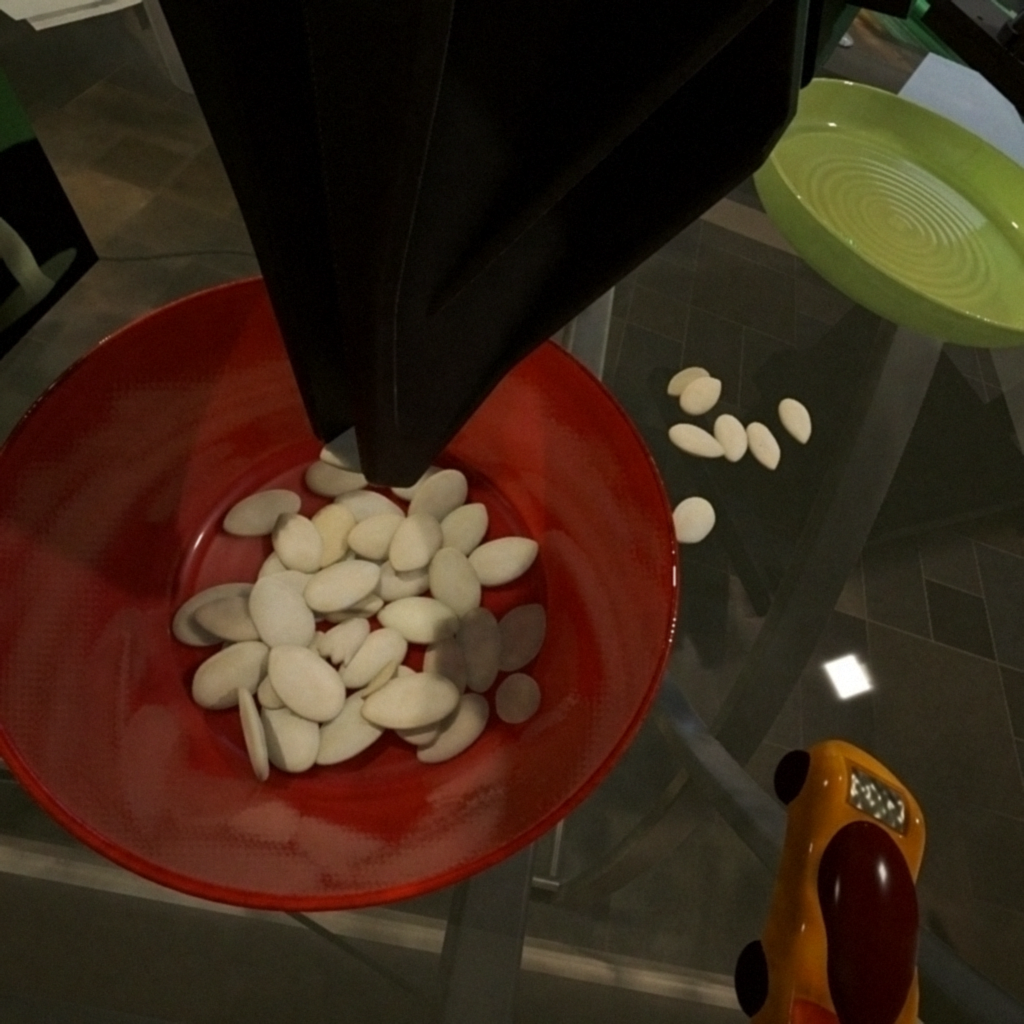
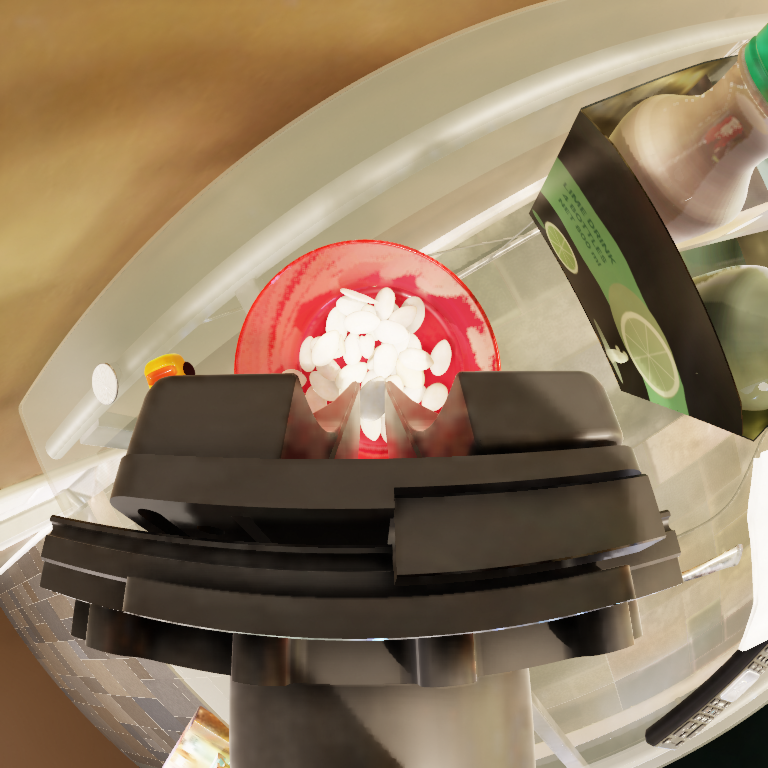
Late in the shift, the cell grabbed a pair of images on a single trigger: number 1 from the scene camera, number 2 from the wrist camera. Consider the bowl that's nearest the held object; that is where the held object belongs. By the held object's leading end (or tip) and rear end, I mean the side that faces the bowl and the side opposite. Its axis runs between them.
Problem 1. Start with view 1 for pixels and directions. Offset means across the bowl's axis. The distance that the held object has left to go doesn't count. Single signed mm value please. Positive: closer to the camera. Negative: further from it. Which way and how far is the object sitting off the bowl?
-10.2

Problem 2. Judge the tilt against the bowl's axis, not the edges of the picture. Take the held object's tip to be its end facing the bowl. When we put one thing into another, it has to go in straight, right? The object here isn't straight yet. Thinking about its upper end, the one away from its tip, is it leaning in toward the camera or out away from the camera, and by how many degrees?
Out away from the camera, 5 degrees.

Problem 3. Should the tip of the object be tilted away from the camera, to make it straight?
Yes

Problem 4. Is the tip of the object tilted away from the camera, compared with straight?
No
